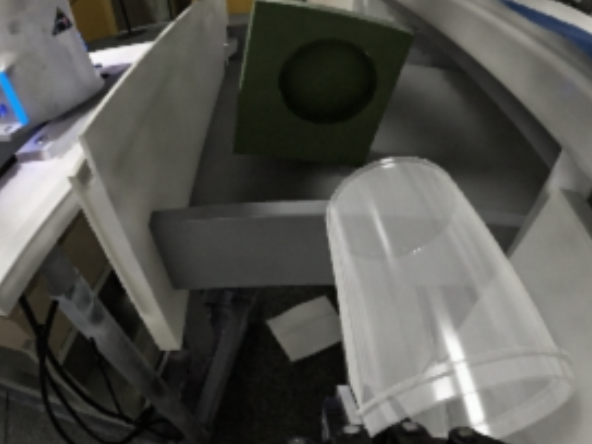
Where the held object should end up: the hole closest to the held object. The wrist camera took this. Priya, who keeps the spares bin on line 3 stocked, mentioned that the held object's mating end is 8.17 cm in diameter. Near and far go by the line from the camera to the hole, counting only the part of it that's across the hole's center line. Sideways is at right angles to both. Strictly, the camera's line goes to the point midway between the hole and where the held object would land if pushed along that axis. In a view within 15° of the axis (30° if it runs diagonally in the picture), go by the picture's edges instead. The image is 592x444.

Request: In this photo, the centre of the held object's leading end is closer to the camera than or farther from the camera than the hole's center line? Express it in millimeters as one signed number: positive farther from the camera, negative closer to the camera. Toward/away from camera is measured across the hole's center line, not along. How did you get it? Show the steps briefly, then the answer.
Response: Leading end at (392, 211), hole at (328, 83)
Gap along the axis ≈ 160.0 mm
Pushed straight in, it lands at (338, 98)
Its miss has a component of 17.5 px farther from the camera
Scale that way ≈ 1.0 px/mm
Offset = 17.5 / 1.0 = 17.5 mm
So: 17.5
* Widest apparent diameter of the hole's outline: 99 px
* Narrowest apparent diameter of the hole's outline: 85 px
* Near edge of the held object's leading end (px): (370, 161)
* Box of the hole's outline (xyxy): [278, 38, 377, 124]
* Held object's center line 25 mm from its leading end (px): (405, 241)
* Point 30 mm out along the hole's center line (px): (335, 96)
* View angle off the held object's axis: 45°
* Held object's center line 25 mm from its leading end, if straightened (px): (405, 242)
